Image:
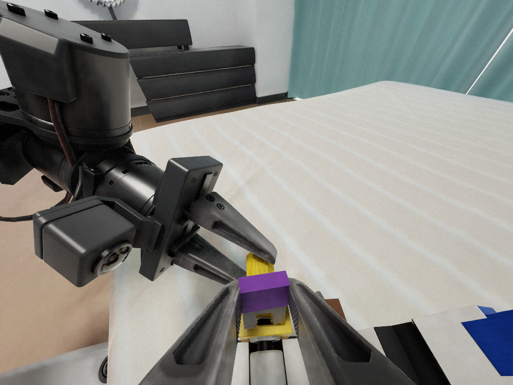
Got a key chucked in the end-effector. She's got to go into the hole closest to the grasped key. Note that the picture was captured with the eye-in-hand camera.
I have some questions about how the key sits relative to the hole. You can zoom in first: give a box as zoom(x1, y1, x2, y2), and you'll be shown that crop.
zoom(230, 260, 330, 360)
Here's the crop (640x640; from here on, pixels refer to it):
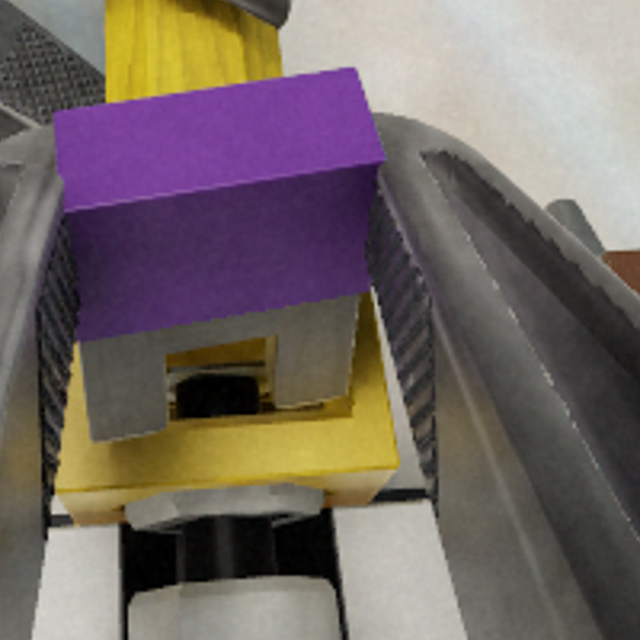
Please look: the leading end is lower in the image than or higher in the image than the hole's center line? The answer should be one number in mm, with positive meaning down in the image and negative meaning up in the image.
+2
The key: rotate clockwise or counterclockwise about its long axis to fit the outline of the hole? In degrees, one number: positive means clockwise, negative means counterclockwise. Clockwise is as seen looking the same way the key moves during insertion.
+6
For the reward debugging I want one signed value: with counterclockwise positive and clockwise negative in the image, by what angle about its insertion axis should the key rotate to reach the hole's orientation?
-6°
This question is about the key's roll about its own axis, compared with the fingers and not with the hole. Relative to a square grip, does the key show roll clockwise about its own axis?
no
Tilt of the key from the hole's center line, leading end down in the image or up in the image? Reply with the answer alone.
down
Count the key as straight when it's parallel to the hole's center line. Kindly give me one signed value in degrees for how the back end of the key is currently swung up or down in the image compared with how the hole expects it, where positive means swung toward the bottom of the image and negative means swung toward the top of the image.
-14°
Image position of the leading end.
[217, 410]
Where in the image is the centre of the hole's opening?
[220, 383]
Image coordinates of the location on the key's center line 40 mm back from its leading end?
[216, 154]
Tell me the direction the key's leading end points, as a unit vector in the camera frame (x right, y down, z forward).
[0.02, 0.87, 0.49]
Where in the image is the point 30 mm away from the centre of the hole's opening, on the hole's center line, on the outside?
[224, 303]
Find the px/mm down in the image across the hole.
12.9
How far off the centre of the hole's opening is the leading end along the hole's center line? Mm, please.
Can't tell exactly from nearly end-on: probably 0 to 11 mm. A look from the side would settle it.
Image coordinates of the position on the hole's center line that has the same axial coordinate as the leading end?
[220, 381]
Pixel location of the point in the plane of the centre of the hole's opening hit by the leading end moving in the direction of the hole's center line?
[217, 412]
